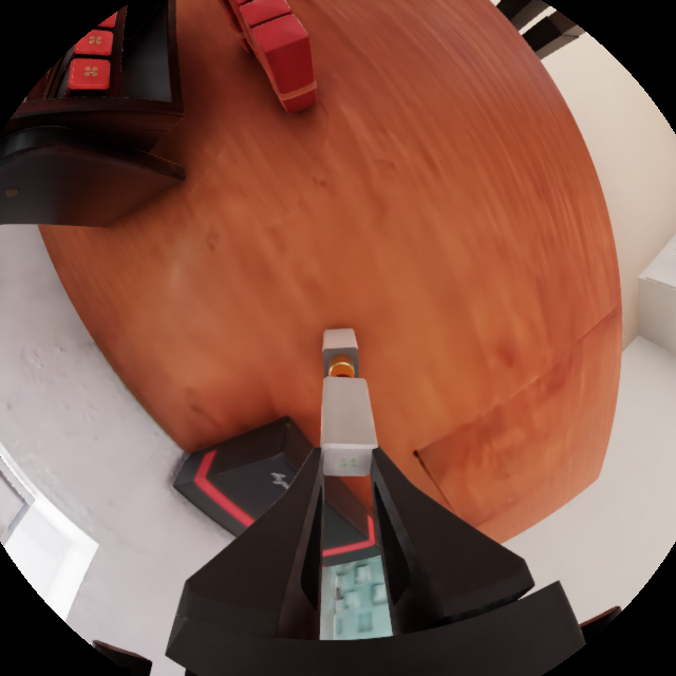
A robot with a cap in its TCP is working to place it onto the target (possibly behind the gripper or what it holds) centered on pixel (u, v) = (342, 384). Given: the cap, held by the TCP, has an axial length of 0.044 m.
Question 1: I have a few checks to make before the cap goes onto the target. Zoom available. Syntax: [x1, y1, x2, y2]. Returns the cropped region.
[280, 350, 420, 490]
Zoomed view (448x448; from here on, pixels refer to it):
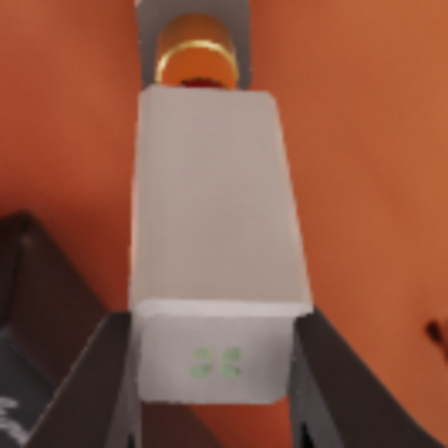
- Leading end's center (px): [202, 141]
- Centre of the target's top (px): [200, 112]
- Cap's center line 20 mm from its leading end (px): [208, 229]
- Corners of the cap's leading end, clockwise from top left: [140, 84], [277, 92], [258, 192], [132, 186]
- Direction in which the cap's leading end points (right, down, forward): [-0.02, -0.47, 0.88]
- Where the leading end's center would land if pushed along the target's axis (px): [201, 123]
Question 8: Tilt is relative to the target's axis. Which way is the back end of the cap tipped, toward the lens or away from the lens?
Away from the lens
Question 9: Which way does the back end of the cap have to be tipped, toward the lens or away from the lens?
Toward the lens
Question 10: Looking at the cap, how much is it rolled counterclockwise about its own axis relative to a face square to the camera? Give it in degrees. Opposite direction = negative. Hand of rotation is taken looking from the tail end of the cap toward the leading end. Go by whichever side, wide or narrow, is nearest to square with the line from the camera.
-9
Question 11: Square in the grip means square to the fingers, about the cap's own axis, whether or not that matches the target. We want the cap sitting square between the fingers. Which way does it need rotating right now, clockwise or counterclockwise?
It needs rotating counterclockwise, by 8°.
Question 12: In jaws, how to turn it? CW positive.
-8°
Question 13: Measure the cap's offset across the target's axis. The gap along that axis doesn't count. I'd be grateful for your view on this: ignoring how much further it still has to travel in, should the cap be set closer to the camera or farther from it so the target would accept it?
closer
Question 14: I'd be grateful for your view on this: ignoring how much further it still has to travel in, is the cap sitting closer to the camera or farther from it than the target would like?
farther
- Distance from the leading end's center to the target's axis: 2.4 mm
